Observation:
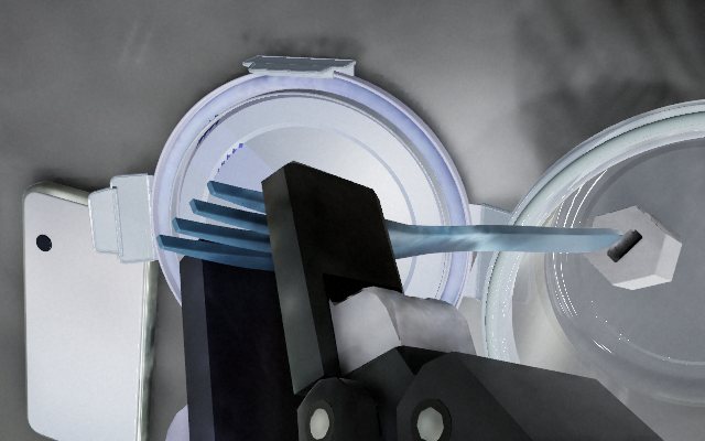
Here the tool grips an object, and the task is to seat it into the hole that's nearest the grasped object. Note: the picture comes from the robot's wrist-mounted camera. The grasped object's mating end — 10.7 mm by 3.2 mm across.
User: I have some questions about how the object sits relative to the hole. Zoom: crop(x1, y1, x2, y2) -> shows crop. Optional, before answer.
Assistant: crop(540, 180, 660, 300)
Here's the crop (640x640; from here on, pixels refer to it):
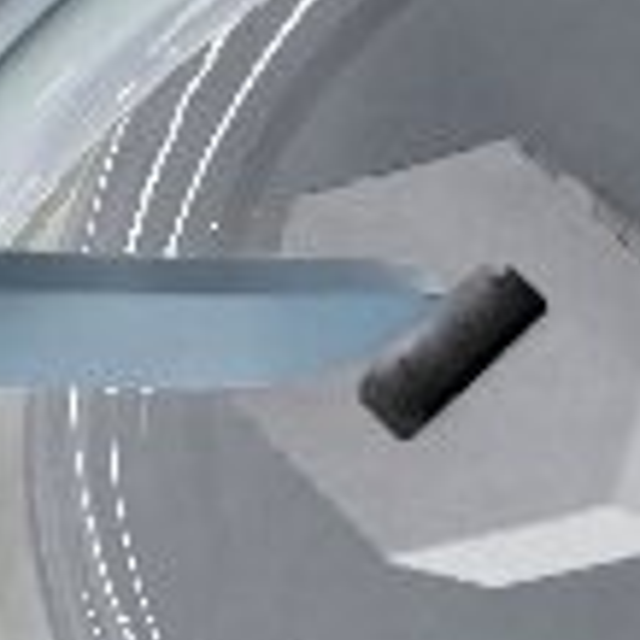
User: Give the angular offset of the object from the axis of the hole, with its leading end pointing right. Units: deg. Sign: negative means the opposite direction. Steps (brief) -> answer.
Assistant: Leading end at [392, 320]
30 mm back along its center line: [171, 312]
If it were straight, that would be at [264, 261]
The difference has a component of 98.4 px left
At about 18.57 px/mm, that's 98.4 / 18.57 = 5.3 mm
Its rear end leans asin(5.3 / 30) = 10° that way, so its leading end points right
Final answer: 10
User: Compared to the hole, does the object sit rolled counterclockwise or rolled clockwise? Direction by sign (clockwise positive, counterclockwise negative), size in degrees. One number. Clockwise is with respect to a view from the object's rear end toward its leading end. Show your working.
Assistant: Across its leading end, its midline runs from [381, 301] to [403, 338]
Matched to the hole, that would run from [377, 304] to [407, 335]
So it's rolled about 14° clockwise
Final answer: 14
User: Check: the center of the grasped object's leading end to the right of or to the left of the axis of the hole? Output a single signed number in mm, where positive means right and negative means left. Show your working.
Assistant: Leading end at [392, 320], hole at [449, 347]
Gap along the axis ≈ 17.3 mm
Pushed straight in, it lands at [454, 348]
Its miss has a component of 5.6 px right
Scale that way ≈ 16.28 px/mm
Offset = 5.6 / 16.28 = 0.3 mm
Final answer: 0.3
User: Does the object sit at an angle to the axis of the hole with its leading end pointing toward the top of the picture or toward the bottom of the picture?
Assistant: Up
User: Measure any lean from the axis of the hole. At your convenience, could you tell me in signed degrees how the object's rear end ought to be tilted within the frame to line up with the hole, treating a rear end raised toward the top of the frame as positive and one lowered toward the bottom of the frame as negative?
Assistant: +5°
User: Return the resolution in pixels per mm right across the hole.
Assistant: 16.3
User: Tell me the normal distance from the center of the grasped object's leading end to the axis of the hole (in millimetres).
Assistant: 0.4
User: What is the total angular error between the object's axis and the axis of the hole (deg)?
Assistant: 11
